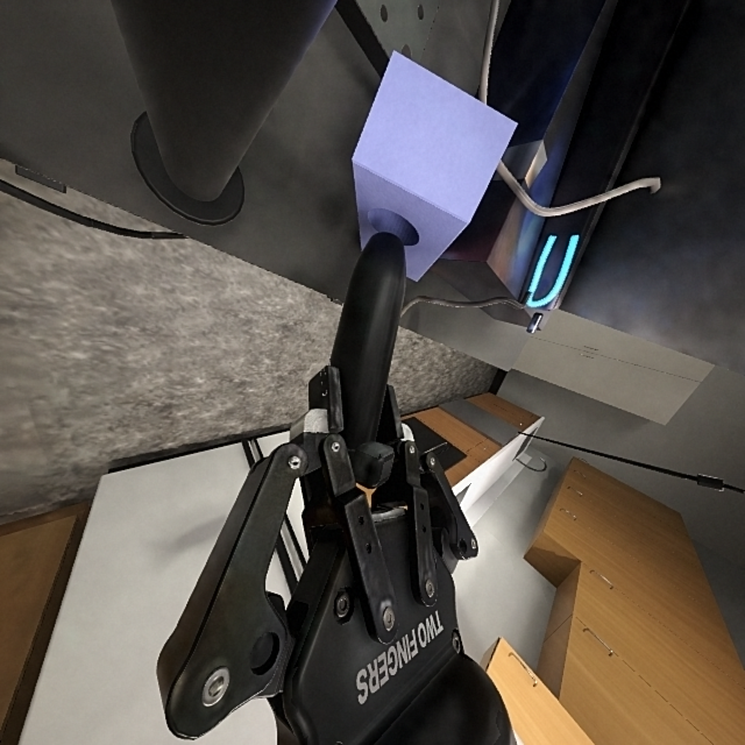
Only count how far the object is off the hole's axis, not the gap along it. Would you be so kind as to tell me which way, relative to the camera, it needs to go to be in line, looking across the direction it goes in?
Toward the camera

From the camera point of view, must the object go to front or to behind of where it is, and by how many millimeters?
To front, 5.1 mm

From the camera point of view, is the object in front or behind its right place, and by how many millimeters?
Behind, 5.1 mm

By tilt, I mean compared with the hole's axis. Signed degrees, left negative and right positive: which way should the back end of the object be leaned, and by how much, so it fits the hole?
-10°

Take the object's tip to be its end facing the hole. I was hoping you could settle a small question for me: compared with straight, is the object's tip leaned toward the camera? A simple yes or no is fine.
No

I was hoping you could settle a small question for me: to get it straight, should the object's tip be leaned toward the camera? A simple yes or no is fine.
Yes
